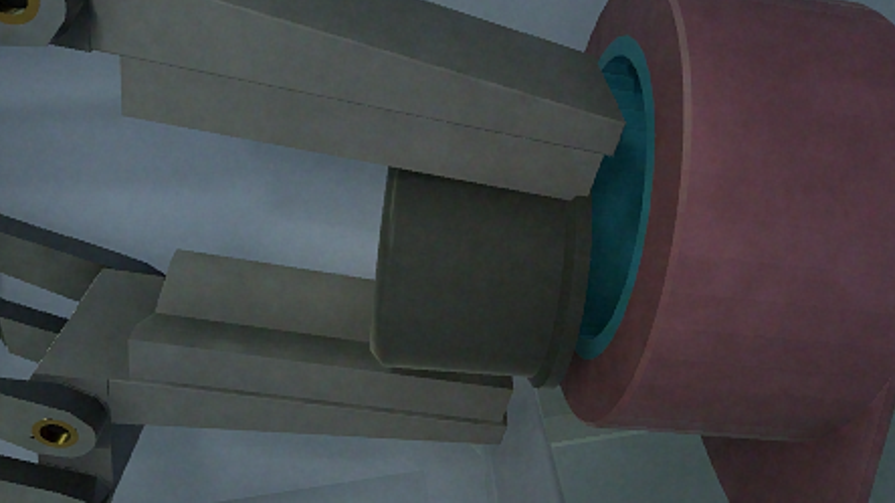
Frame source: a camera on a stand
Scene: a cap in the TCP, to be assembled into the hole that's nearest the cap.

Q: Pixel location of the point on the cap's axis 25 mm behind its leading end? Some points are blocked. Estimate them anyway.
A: (389, 243)
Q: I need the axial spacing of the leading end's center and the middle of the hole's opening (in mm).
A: 4.7 mm
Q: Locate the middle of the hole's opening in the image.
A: (596, 197)
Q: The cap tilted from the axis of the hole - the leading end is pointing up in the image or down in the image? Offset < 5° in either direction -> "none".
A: none
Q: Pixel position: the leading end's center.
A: (557, 260)
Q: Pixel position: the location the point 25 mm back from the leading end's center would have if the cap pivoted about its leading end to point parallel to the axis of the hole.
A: (389, 242)
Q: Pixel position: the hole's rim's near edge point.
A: (643, 194)
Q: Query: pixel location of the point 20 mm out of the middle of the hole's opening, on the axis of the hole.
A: (464, 182)
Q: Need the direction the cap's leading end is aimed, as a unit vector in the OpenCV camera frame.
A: [0.99, 0.10, 0.13]
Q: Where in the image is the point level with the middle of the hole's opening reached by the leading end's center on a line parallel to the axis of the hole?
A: (587, 263)
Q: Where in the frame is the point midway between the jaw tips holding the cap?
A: (537, 259)
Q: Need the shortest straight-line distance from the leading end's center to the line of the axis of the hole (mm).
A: 10.0 mm
